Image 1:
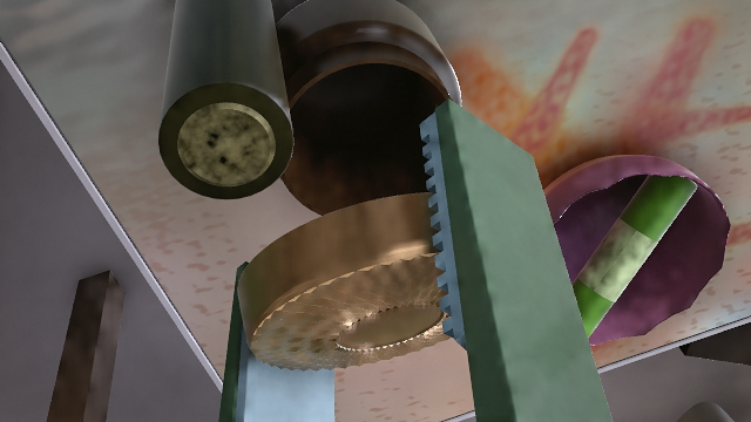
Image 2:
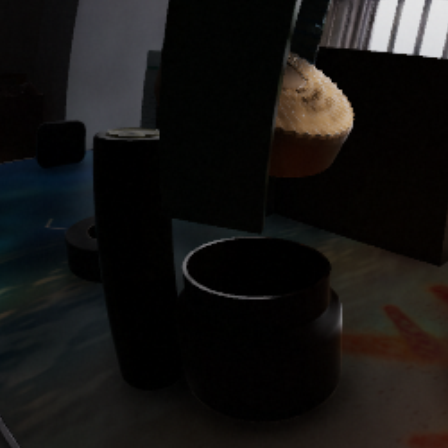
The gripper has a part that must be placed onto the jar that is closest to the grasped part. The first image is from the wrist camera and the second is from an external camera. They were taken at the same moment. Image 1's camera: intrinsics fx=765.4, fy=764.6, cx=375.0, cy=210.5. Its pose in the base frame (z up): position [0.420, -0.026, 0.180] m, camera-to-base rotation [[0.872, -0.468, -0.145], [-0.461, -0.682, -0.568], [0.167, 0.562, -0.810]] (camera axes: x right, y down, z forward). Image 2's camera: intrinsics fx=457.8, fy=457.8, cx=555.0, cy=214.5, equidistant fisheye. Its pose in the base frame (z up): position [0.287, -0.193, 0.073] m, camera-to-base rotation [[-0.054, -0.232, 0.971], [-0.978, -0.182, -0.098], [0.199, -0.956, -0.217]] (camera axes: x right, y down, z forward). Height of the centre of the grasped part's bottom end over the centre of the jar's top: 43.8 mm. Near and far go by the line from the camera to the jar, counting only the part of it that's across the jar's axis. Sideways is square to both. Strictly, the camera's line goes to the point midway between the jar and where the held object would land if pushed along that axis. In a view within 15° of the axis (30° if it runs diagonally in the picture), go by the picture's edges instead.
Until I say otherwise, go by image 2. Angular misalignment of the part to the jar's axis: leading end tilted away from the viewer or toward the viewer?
away
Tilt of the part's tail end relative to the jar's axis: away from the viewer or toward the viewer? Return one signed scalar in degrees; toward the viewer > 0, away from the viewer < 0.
21.1
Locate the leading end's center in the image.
(247, 112)
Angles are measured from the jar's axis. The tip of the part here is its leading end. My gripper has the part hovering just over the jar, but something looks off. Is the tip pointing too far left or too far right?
Too far left.
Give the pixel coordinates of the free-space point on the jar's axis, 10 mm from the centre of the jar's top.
(256, 230)
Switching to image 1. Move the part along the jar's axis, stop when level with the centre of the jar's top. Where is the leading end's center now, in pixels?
(344, 154)
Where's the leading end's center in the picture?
(373, 264)
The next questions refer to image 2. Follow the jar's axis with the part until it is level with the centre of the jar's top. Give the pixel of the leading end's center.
(241, 269)
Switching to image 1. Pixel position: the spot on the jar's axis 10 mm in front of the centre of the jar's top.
(376, 167)
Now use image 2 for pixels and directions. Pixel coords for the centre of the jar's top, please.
(256, 263)
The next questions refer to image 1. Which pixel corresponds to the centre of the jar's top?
(369, 146)
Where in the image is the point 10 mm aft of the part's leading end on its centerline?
(386, 309)
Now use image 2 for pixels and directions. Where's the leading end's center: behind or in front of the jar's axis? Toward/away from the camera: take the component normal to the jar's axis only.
in front
